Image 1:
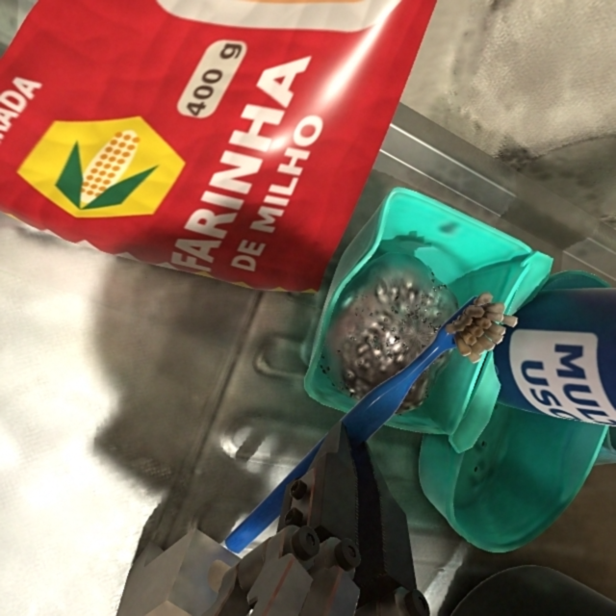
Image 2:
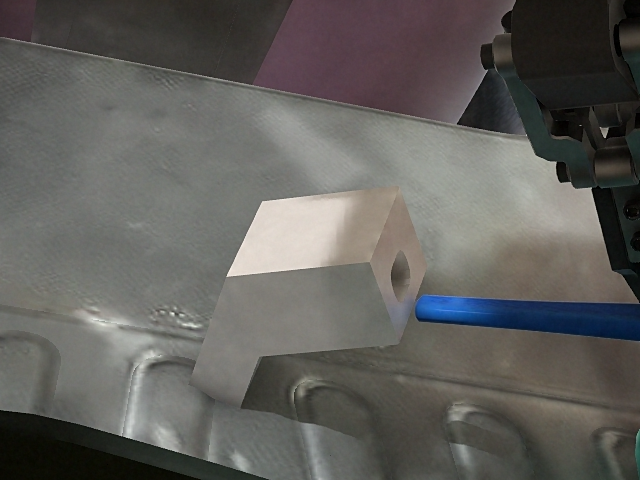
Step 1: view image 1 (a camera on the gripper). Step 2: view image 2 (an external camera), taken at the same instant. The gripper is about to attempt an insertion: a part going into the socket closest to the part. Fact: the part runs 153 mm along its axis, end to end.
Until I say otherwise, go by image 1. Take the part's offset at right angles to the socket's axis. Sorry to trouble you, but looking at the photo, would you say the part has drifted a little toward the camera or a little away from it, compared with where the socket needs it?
away
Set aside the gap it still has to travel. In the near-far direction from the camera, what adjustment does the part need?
Move it nearer the camera.
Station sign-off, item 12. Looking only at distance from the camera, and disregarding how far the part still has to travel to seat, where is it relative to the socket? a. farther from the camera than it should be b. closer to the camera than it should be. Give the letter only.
a
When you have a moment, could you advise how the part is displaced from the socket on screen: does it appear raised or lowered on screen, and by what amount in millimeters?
Raised, 9 mm
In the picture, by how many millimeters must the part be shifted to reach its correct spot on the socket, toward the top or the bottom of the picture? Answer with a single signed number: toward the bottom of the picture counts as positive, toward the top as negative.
+9 mm
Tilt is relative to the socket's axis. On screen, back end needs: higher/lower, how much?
Lower, 7.3°
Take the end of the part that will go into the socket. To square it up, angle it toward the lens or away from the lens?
Away from the lens
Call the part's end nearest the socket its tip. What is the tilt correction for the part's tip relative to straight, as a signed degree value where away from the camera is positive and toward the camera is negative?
+8.4°
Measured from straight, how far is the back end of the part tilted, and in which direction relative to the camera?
8.4°, away from the camera
